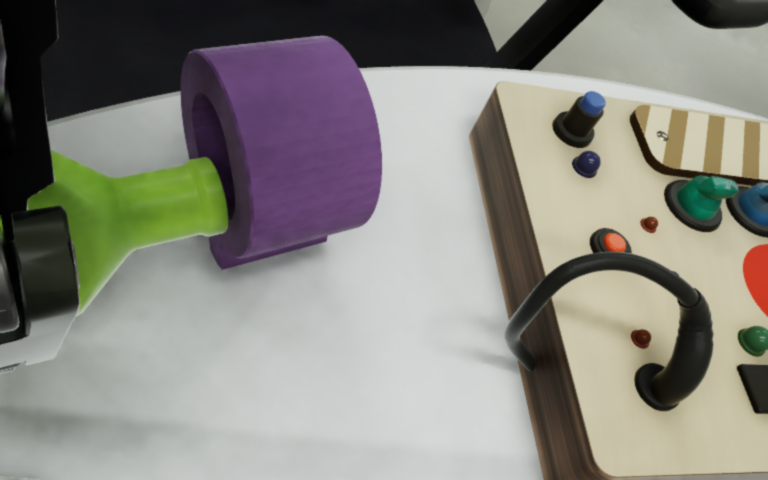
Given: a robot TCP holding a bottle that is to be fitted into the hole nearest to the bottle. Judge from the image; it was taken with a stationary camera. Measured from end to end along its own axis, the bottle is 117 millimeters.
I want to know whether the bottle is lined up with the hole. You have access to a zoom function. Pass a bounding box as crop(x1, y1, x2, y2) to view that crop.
crop(0, 30, 370, 400)
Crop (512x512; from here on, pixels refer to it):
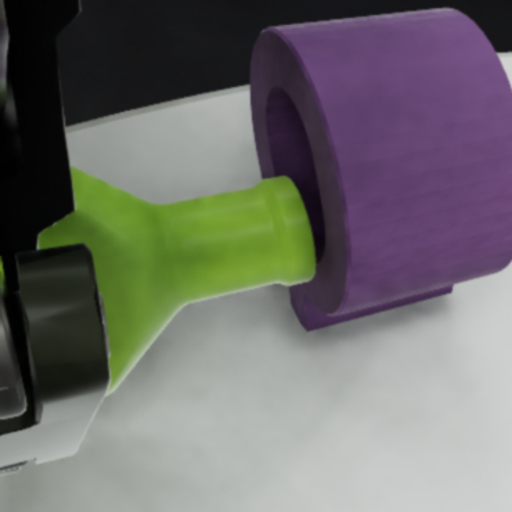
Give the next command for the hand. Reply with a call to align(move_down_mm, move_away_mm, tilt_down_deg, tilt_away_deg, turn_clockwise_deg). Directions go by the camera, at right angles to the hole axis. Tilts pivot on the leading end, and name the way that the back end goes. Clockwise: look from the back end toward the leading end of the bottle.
align(-9.9, 1.3, 0, -1, 0)
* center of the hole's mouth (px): [294, 177]
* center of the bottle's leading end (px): [298, 228]
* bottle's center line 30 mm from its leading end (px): [136, 263]
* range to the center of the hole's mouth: 18.4 cm
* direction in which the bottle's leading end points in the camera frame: [0.86, -0.24, 0.44]
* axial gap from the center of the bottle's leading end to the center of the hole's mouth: 2 mm
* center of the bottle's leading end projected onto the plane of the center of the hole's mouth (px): [307, 226]
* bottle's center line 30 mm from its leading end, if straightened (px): [136, 263]
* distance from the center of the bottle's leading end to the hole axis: 10 mm
